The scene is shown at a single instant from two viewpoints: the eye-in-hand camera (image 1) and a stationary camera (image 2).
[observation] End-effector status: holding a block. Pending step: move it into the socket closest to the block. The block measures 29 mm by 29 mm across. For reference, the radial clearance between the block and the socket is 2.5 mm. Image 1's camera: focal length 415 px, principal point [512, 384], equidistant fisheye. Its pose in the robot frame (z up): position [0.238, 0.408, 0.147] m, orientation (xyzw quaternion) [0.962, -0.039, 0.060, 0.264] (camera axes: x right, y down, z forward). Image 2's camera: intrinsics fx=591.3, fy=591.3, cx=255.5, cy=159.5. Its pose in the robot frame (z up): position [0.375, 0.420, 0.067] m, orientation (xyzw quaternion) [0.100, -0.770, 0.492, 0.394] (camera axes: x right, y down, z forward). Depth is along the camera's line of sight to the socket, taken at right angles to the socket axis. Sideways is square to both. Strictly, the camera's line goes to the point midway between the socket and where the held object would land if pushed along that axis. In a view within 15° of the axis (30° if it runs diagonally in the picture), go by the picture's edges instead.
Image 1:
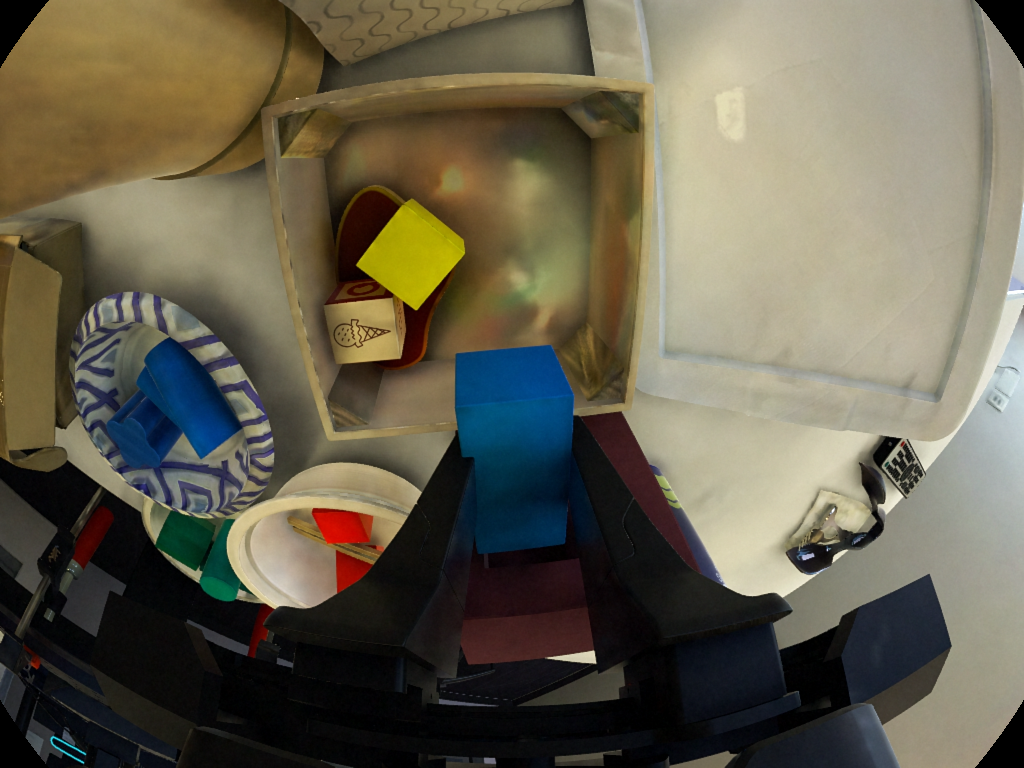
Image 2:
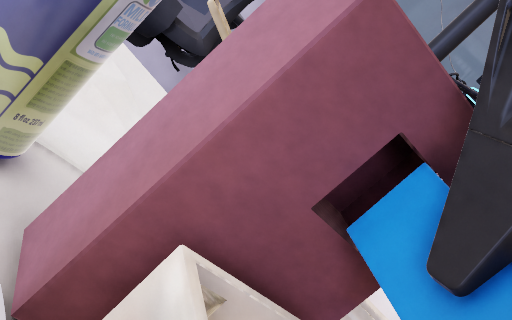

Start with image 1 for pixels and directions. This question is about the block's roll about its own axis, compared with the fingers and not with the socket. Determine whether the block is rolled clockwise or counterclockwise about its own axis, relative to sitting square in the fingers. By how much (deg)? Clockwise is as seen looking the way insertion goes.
6 degrees counterclockwise

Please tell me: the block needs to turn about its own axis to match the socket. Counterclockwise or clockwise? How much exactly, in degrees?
1 degree clockwise

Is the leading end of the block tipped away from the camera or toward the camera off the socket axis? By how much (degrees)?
0 degrees

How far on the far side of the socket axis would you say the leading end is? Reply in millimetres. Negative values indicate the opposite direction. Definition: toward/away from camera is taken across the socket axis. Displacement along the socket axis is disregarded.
-2.3

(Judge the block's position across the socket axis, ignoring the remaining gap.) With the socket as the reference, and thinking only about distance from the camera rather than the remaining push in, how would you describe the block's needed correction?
Further from the camera
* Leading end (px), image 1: [516, 517]
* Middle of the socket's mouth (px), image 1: [528, 526]
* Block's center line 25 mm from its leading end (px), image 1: [513, 466]
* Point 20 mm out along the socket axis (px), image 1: [527, 489]
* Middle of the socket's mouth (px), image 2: [386, 202]
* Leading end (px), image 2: [410, 221]
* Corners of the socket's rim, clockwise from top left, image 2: [310, 208], [401, 131], [457, 196], [372, 264]
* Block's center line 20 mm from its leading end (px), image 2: [445, 265]
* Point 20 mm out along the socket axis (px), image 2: [416, 243]
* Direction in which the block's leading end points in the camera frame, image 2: [-0.23, -0.50, 0.84]
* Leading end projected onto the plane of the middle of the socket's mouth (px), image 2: [398, 205]
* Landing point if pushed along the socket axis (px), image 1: [517, 532]

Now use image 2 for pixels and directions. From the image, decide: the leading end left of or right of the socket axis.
Right

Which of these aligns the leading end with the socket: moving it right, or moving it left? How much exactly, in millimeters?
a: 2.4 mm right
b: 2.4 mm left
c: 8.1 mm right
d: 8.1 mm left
b
